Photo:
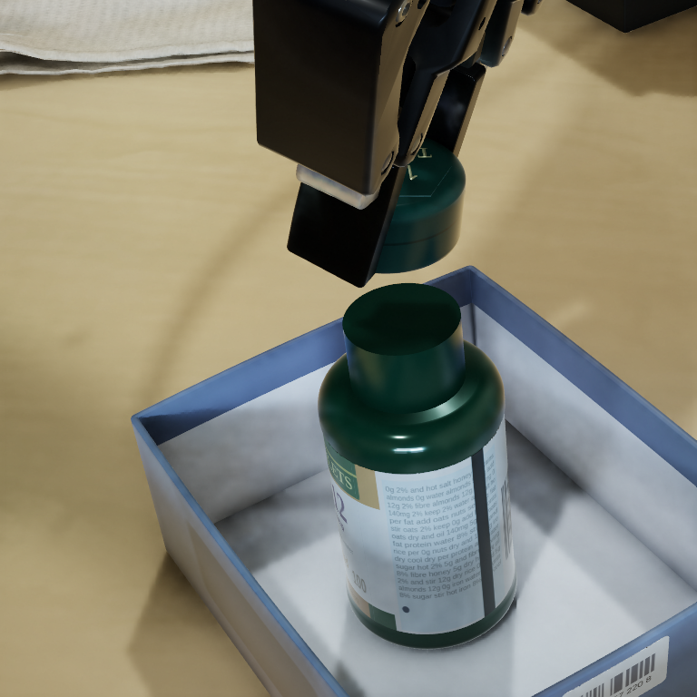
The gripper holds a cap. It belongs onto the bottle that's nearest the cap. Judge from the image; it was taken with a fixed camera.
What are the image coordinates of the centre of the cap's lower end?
[382, 228]

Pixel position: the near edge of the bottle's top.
[405, 355]

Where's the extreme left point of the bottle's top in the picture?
[341, 325]

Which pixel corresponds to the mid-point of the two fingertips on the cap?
[369, 218]

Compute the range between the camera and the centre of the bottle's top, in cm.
39.4 cm

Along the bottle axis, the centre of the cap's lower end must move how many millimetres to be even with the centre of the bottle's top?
26 mm

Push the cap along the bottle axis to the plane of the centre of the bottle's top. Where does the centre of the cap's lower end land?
[392, 311]

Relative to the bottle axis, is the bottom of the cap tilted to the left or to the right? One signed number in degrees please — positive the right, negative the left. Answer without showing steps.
-8

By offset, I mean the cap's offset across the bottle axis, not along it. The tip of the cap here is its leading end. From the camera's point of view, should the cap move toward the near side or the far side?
Toward the near side.

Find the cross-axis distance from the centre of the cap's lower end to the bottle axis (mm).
4
